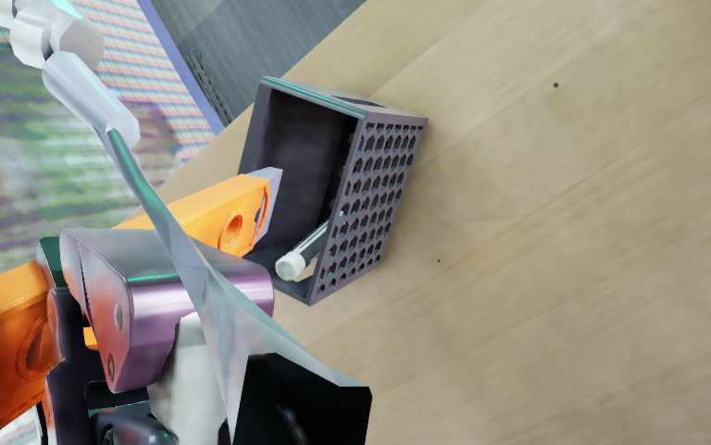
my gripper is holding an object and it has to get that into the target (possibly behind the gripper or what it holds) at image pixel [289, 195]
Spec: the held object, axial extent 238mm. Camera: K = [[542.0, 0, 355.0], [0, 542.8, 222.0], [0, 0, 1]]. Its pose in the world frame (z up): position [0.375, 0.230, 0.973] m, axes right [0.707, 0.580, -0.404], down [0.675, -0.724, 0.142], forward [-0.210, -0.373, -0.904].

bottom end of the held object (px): [268, 199]
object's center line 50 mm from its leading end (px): [231, 221]
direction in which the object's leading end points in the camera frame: [0.24, -0.27, 0.93]
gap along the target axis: 29.3 mm
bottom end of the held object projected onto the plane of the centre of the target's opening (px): [292, 195]
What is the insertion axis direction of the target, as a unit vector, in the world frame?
[0.00, 0.00, -1.00]
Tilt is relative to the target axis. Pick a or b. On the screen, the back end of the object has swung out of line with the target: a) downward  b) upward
a
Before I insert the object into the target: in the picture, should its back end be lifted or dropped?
Lifted
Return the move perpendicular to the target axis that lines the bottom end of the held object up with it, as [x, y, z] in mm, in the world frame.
[-2.1, -2.0, 0.0]
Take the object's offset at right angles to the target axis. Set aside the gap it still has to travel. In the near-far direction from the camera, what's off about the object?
It's too near the camera.
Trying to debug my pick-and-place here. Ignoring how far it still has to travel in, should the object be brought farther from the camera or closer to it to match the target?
Farther
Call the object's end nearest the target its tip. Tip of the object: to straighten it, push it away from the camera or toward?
Toward
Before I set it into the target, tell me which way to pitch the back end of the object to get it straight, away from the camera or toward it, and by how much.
Away from the camera by 8°
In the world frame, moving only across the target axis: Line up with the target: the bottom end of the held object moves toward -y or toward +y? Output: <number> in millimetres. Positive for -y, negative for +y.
2.0
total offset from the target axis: 2.9 mm
